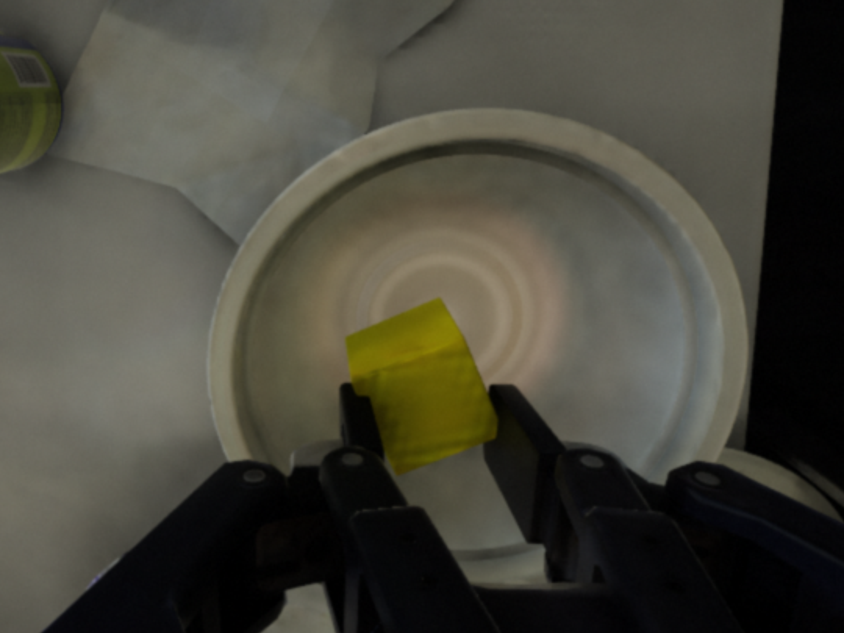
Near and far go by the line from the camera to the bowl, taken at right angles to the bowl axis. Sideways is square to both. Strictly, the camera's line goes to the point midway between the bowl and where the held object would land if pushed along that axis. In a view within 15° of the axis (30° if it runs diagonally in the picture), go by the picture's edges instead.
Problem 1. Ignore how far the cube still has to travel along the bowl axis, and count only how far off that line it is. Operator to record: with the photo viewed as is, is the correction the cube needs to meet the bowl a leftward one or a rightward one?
Rightward

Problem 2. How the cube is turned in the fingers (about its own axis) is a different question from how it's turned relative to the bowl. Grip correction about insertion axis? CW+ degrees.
+25°

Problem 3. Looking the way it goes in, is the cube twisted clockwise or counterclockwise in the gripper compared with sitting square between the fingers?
It's twisted counterclockwise in the gripper.

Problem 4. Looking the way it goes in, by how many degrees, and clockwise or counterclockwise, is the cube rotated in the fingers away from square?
It's rotated 25° counterclockwise away from square.

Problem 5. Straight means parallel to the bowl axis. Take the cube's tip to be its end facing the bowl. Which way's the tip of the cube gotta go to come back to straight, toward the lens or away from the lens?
Away

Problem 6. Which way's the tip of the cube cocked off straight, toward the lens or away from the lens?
Toward

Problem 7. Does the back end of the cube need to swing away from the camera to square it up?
No

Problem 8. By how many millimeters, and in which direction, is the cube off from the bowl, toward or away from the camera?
14.3 mm toward the camera

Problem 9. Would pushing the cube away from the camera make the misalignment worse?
No
